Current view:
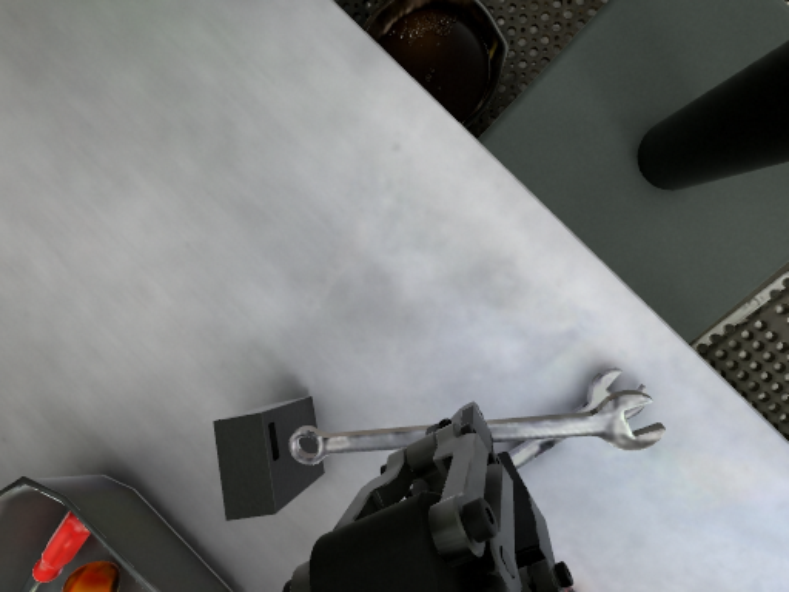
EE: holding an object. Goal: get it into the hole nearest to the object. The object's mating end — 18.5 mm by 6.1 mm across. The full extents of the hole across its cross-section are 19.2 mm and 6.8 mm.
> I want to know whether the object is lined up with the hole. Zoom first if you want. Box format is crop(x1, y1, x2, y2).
crop(210, 340, 440, 570)
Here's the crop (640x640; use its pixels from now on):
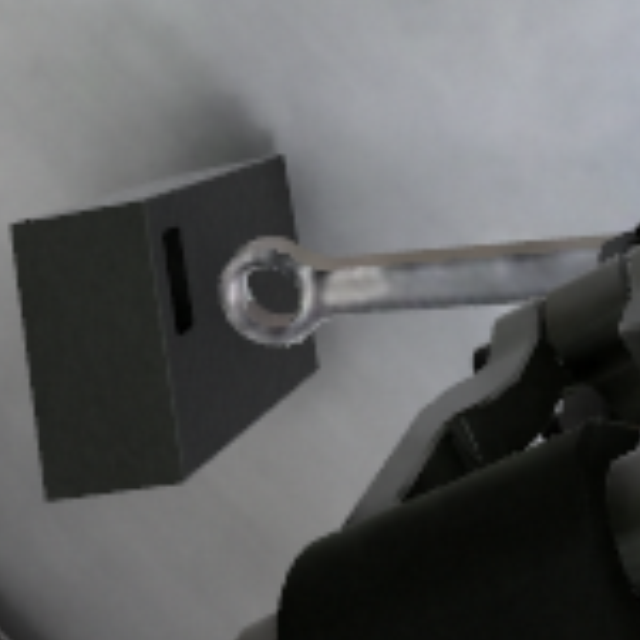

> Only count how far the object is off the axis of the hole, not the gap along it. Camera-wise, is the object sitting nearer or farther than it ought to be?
nearer

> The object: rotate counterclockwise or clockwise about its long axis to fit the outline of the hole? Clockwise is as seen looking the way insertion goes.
Clockwise

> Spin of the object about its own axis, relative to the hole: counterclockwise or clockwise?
Counterclockwise

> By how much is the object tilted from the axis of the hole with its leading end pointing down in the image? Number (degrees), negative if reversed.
-5

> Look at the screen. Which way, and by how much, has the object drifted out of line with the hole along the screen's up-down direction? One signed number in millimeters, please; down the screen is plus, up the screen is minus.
+4 mm

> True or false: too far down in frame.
True
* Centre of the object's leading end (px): (225, 294)
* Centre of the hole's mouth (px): (178, 279)
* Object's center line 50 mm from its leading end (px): (496, 274)
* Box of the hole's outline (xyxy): [161, 224, 194, 337]

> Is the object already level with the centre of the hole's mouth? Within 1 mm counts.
No
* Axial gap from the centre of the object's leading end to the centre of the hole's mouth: 1.5 cm
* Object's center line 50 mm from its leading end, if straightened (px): (493, 249)
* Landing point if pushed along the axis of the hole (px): (152, 307)
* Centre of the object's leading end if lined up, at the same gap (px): (248, 267)
